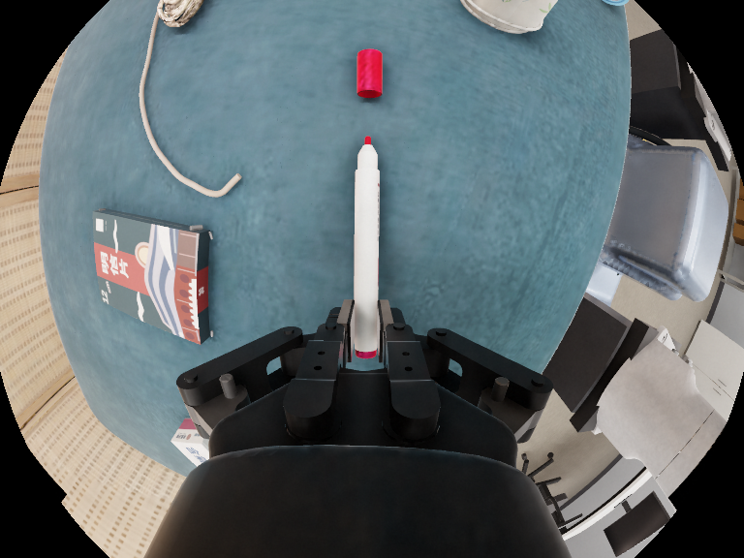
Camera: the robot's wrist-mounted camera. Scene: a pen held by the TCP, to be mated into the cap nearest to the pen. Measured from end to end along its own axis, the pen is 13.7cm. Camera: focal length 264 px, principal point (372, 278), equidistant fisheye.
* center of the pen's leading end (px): (367, 136)
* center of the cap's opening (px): (369, 94)
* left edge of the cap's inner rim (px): (358, 94)
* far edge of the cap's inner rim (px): (369, 97)
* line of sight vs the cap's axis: 70°
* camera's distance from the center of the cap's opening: 17.9 cm
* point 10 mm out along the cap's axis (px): (369, 108)
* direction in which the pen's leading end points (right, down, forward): [0.01, -1.00, -0.07]
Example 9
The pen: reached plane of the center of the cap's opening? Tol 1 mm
no
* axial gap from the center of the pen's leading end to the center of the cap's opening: 29 mm
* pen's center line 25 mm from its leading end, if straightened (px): (367, 174)
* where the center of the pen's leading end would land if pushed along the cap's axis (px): (368, 95)
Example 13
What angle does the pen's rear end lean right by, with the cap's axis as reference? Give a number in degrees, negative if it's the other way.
-1
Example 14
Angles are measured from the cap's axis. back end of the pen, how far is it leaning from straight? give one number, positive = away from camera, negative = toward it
-16°
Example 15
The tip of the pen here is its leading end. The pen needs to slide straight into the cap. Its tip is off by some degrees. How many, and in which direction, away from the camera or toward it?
16 degrees, away from the camera.
